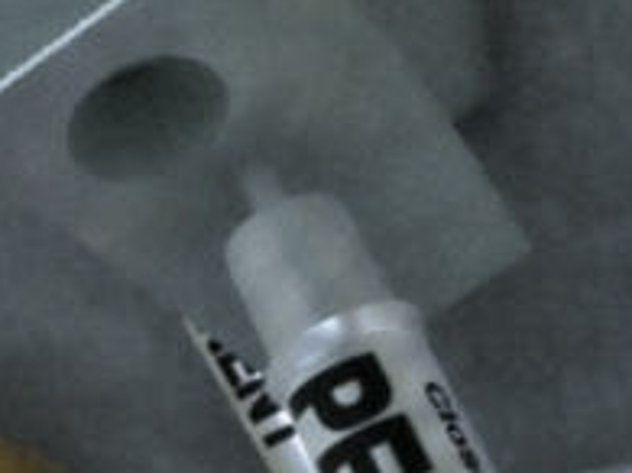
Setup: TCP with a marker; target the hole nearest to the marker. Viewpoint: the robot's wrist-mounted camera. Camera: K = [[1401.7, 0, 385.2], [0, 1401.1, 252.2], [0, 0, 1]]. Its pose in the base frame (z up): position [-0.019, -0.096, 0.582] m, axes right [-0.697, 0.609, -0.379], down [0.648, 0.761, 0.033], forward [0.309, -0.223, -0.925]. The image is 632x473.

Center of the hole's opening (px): (149, 121)
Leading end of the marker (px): (250, 166)
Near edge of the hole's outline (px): (119, 68)
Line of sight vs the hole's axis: 47.5°
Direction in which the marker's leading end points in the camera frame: [-0.41, -0.76, 0.49]
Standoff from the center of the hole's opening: 1.9 mm
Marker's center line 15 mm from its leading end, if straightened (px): (317, 289)
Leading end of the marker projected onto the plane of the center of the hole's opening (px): (243, 151)

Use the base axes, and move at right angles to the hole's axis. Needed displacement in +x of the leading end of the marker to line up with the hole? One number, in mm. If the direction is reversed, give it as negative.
1.2

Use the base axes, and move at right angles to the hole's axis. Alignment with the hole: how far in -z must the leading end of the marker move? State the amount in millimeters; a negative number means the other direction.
-10.0

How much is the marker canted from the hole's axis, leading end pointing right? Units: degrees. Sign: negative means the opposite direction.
1.5

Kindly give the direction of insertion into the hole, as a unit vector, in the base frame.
[0.00, -0.93, -0.37]

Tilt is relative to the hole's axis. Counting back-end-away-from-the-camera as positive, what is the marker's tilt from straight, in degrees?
3.9 degrees

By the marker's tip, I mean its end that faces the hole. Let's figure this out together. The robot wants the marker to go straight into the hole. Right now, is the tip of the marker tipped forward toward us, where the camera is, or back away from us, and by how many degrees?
Forward toward us, 3.9 degrees.

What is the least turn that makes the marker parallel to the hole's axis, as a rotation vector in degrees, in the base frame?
[3, -1, 3]

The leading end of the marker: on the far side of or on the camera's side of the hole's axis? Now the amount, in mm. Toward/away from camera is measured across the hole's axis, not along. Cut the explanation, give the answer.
9.1 mm to the far side

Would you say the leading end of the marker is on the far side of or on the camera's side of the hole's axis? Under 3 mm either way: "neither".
Far side

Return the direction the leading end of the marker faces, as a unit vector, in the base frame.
[-0.05, -0.94, -0.32]
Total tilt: 4.2°
